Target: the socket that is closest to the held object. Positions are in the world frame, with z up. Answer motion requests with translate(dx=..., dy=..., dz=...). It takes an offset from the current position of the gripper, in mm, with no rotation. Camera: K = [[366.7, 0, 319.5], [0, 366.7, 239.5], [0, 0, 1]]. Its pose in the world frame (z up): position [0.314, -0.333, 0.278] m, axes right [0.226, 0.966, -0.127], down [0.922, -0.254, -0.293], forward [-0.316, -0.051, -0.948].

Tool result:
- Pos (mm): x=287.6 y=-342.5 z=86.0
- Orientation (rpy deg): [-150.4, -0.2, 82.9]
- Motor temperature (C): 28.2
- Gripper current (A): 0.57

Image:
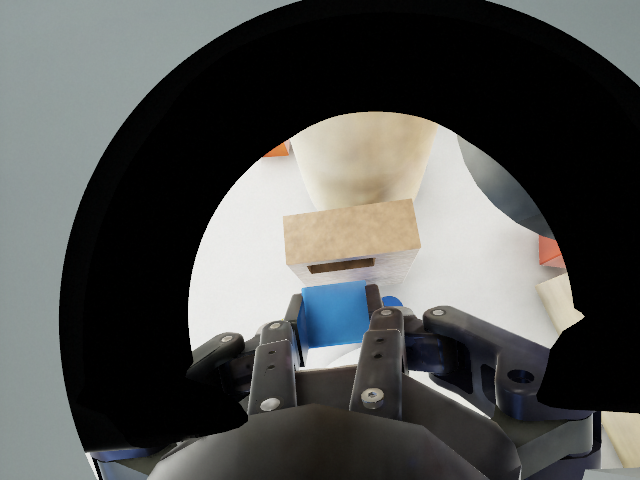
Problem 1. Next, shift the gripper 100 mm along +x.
translate(dx=100.0, dy=0.0, dz=0.0)
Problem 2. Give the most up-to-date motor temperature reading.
28.2 C
